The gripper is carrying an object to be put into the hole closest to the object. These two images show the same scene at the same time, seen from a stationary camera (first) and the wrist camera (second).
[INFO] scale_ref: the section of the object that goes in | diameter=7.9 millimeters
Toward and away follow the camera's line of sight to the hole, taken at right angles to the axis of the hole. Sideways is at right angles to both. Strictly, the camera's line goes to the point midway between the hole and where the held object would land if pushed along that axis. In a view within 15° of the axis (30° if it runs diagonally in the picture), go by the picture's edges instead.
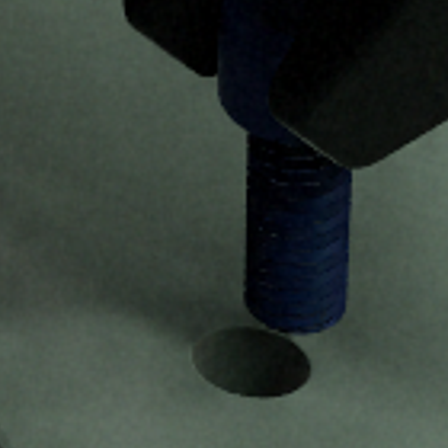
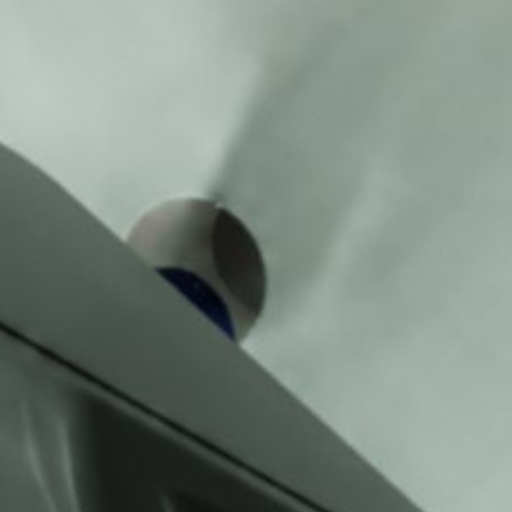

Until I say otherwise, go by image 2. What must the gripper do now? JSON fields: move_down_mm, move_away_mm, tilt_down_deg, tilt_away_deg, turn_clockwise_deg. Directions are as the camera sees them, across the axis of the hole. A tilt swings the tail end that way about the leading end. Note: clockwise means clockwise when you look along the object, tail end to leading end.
{"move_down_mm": -2.9, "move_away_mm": 0.0, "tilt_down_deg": 8, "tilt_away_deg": -3, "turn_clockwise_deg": 0}
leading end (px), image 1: (295, 303)
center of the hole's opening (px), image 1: (251, 360)
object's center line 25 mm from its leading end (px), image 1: (303, 41)
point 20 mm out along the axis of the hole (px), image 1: (284, 143)
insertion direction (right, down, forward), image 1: [-0.08, 0.88, 0.47]
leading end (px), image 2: (173, 339)
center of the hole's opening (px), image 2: (191, 276)
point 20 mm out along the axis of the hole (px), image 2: (31, 332)
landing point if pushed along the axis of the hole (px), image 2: (209, 324)
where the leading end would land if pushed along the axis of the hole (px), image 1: (286, 358)
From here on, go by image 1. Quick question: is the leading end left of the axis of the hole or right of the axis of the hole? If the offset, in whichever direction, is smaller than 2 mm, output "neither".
right
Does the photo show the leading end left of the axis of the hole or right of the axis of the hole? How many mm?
right, 2.7 mm
